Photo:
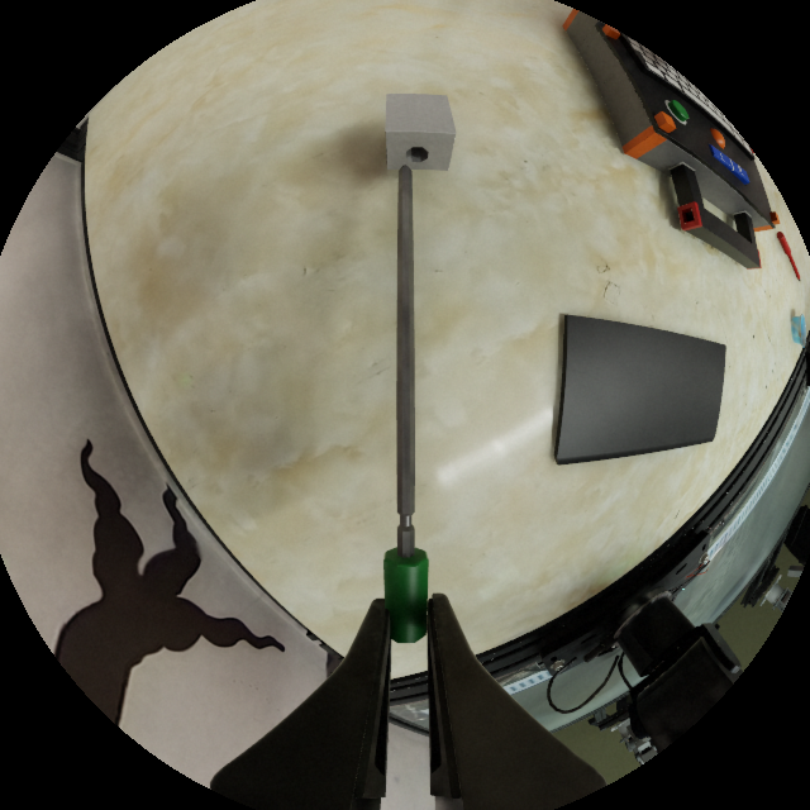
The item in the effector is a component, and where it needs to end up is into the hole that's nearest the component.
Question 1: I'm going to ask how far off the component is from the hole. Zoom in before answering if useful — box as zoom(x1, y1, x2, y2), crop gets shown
zoom(340, 100, 470, 230)
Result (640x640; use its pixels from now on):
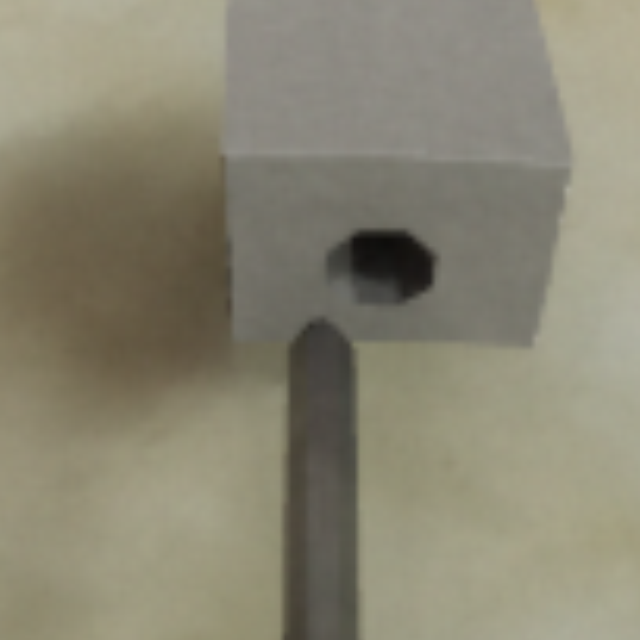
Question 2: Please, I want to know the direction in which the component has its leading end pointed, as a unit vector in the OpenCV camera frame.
[0.00, -1.00, 0.05]
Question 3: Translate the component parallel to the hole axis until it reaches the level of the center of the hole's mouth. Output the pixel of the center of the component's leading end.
x=318, y=282
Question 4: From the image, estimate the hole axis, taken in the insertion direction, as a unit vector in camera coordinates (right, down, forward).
[-0.02, -1.00, 0.03]
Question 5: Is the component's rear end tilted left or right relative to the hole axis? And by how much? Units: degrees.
1.2 degrees left
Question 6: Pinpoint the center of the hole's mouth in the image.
x=380, y=269
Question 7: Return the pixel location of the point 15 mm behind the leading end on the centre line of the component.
x=321, y=453
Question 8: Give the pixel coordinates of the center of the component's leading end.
x=320, y=325
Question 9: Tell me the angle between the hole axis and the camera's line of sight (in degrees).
39.9
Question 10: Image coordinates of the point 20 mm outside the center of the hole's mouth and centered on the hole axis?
x=392, y=434
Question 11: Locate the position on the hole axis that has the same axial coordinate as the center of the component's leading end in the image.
x=383, y=312
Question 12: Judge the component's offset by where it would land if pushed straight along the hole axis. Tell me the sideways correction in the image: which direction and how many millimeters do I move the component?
Right, 4.8 mm
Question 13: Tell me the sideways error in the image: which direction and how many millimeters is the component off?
Left, 4.8 mm
